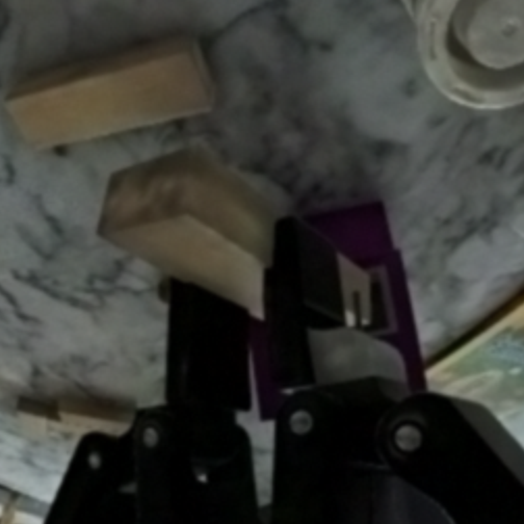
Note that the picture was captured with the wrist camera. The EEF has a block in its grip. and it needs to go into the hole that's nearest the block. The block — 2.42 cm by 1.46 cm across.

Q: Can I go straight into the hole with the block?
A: Not yet. Tilt the block's back end 22 degrees right and 14 degrees down in the image, pivoting on its leading end. Twist it 5 degrees counterclockwise, as seen from its back end. Then push it straight in.
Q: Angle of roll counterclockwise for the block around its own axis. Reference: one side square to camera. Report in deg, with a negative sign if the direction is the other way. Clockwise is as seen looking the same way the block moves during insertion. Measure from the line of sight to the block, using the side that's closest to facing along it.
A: 34
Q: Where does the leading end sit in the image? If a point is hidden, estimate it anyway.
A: [331, 305]
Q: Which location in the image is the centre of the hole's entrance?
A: [339, 308]
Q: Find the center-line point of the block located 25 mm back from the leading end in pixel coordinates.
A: [285, 279]
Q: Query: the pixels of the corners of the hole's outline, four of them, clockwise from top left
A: [291, 288], [378, 271], [389, 328], [299, 344]
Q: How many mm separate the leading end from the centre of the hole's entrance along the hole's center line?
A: Can't tell exactly when looking along the axis: about 5 to 24 mm. A look from the side would help.
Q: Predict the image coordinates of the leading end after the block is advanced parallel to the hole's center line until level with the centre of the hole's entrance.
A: [337, 308]
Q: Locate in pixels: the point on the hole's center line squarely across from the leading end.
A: [334, 306]
